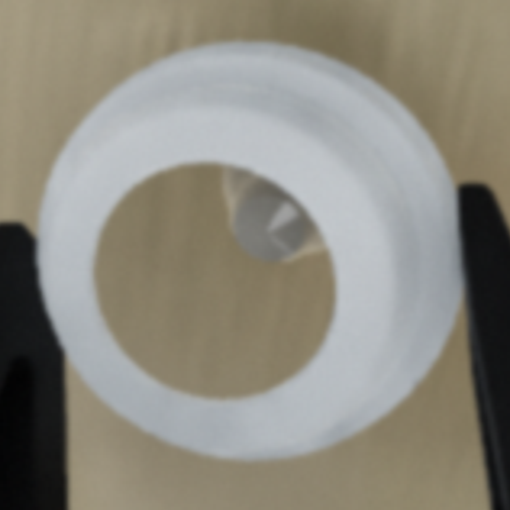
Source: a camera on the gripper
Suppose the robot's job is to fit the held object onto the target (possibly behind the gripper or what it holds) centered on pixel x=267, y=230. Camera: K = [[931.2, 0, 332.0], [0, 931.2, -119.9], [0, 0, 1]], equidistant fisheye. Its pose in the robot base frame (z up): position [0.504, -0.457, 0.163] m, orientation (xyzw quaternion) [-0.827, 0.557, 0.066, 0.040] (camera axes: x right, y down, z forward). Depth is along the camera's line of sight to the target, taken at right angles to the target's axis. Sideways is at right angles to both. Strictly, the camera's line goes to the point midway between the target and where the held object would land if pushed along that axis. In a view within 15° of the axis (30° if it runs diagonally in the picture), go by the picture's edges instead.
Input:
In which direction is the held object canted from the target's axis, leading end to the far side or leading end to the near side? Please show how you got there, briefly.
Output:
If it were straight, the held object would be seen about 27° from end-on
It's seen about 14° from end-on
Its back end leans 27 - 14 = 13° to the near side, so its leading end points to the far side
Answer: far side

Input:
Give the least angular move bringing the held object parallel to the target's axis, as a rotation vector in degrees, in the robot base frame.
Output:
[2, -14, 0]

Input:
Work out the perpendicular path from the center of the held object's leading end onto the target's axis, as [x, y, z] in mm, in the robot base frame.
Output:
[-0.2, -0.4, 0.0]

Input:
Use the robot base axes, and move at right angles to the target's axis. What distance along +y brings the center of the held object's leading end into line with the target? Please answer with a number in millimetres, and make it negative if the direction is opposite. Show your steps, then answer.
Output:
Move right ≈ 0.4 mm, along [-0.13, -0.99, 0.00]
Move to the far side ≈ 0.2 mm, along [-0.99, 0.13, 0.00]
y: 0.4 × -0.99 + 0.2 × 0.13 = -0.4 mm
Answer: -0.4
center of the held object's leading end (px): [252, 250]
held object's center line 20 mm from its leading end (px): [216, 280]
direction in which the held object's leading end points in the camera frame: [0.10, 0.23, 0.97]
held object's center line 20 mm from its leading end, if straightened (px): [206, 322]
